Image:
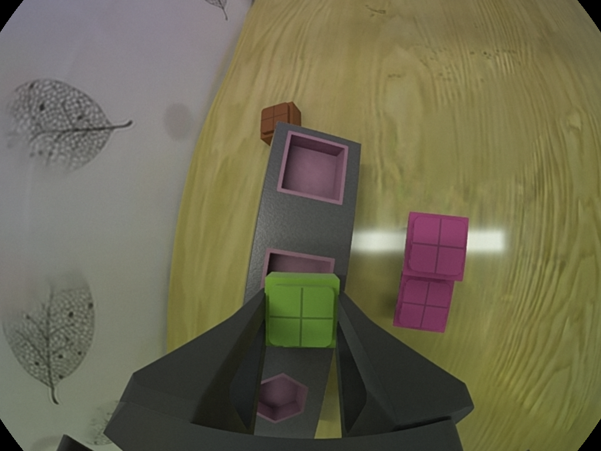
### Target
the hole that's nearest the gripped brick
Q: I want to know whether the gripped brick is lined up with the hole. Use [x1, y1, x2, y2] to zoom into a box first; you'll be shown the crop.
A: [240, 210, 380, 350]
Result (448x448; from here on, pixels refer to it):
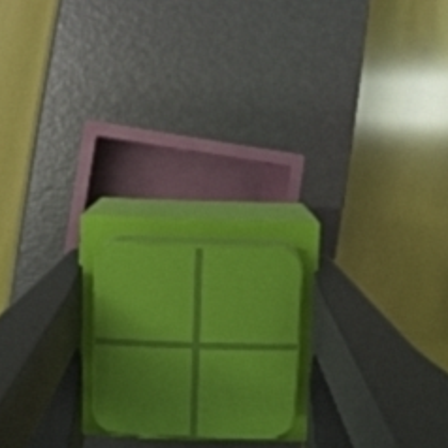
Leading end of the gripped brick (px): (198, 299)
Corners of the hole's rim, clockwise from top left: (95, 134), (291, 165), (261, 357), (64, 337)
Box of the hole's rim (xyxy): [64, 134, 291, 357]
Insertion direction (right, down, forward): [-0.23, 0.11, 0.97]
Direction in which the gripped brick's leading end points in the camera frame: [0.02, 0.07, 1.00]
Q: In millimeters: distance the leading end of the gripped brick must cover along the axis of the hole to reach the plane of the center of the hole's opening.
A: Can't tell exactly when looking along the axis: about 3 to 18 mm. A side view would help.
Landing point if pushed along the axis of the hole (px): (183, 287)
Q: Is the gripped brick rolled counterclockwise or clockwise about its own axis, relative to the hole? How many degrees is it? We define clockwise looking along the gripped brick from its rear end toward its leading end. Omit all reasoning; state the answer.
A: Counterclockwise, 8°
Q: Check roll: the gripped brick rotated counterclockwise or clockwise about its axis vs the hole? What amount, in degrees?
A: Counterclockwise, 8°
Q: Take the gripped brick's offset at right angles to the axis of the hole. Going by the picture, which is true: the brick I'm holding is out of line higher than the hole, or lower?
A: lower
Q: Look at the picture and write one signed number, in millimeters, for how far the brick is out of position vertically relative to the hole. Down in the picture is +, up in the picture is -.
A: +6.3 mm
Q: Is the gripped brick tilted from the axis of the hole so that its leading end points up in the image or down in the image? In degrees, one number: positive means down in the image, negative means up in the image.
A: -3
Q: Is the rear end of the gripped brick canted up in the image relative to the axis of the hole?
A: No
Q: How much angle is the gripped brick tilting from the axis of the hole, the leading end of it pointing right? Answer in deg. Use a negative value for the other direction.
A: 14
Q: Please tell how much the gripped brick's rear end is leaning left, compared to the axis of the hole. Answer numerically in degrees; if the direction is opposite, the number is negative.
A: 14
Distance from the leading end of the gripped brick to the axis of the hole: 6.3 mm
